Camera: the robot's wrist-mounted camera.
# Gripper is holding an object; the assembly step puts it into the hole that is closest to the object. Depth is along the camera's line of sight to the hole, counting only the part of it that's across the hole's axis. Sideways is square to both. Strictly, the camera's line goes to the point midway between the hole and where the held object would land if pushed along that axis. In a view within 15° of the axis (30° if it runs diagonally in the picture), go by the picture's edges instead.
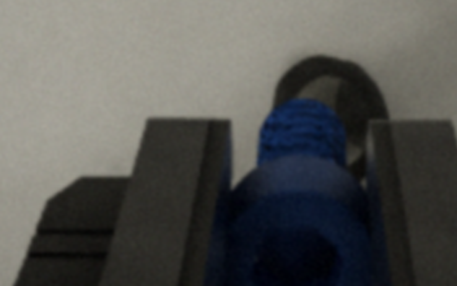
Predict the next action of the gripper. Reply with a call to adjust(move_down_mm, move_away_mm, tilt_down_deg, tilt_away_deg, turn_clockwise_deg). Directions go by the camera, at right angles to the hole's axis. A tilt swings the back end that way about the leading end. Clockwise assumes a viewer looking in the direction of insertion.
adjust(-0.6, 0.2, -19, 23, 0)
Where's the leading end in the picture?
(302, 137)
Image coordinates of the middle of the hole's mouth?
(329, 122)
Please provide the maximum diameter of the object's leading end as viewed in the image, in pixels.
88
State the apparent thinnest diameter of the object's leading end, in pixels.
83
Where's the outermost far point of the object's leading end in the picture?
(262, 156)
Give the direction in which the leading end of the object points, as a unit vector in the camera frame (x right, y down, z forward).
[-0.03, -0.15, 0.99]
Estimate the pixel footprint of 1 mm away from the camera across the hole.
9.2
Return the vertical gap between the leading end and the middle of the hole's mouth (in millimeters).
6.4
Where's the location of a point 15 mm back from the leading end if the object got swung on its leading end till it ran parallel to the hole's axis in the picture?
(221, 164)
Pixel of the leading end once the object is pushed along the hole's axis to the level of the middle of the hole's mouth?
(332, 127)
